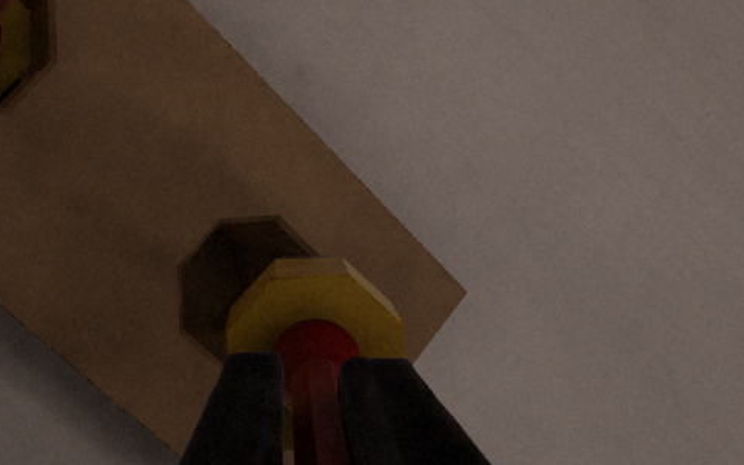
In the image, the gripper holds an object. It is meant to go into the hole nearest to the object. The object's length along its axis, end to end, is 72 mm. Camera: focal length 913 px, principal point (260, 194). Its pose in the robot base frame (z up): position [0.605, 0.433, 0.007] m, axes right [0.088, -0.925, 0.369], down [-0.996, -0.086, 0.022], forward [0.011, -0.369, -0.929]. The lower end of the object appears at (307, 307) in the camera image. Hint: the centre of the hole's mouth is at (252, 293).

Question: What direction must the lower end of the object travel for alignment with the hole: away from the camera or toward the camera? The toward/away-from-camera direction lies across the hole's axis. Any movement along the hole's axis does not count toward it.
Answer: Toward
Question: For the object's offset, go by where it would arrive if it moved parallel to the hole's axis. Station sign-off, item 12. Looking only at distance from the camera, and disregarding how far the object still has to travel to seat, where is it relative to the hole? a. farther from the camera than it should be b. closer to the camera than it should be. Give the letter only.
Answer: a
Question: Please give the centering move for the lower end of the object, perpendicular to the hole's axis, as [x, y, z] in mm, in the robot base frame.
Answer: [-0.2, 1.7, 0.0]
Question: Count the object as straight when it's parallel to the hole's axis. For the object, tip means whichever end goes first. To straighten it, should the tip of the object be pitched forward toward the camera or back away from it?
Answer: The tip should be pitched forward toward the camera.
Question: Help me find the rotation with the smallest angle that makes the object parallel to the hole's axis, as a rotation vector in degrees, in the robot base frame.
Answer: [22, 7, 0]
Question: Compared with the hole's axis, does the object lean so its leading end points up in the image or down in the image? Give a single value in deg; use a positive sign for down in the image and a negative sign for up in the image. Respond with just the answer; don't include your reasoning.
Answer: -12
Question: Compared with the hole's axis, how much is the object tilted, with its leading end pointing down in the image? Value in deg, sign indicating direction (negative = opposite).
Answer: -12
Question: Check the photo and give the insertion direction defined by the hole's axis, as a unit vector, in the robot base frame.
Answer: [0.00, 0.00, -1.00]
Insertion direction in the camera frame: [-0.37, -0.02, 0.93]
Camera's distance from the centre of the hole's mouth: 15.5 cm
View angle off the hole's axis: 22 degrees
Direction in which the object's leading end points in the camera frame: [0.02, -0.10, 1.00]
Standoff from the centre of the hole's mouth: 18.6 mm
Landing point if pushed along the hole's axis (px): (261, 292)
